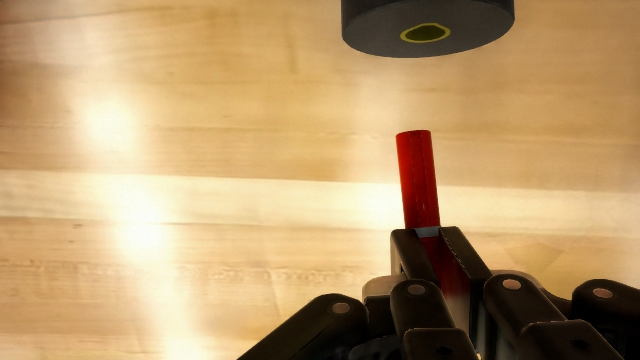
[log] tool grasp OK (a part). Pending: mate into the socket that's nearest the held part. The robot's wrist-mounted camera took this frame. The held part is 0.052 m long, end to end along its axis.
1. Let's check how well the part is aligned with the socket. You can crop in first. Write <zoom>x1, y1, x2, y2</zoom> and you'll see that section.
<zoom>260, 0, 610, 350</zoom>
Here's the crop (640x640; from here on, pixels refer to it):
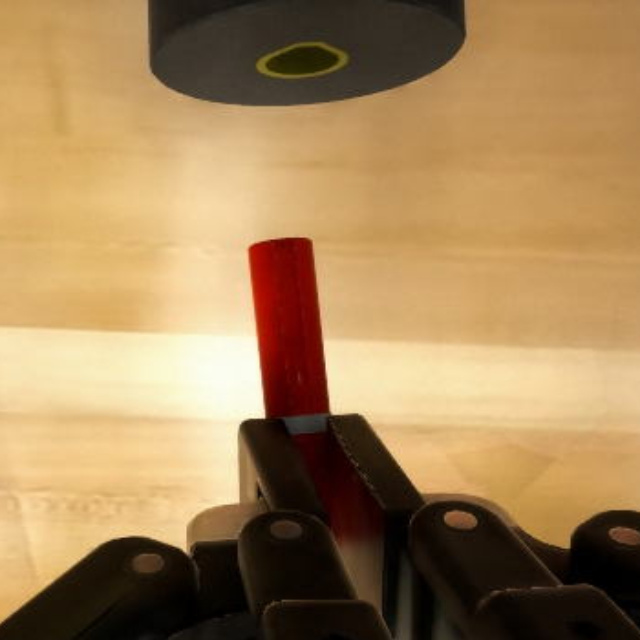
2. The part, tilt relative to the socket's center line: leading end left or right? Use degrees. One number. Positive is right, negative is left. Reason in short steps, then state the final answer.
Leading end at (280, 242)
30 mm back along its center line: (297, 413)
If it were straight, that would be at (285, 414)
The difference has a component of 12.6 px right
At about 5.87 px/mm, that's 12.6 / 5.87 = 2.1 mm
Its tail end leans asin(2.1 / 30) = 4° that way, so its leading end points left
So: -4
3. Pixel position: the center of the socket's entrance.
(302, 61)
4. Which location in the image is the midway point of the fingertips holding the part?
(297, 464)
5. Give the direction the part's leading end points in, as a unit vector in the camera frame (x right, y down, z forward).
[-0.09, -0.99, 0.09]
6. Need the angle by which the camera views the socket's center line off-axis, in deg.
71°
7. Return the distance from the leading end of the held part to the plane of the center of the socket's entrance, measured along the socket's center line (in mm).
32.2 mm
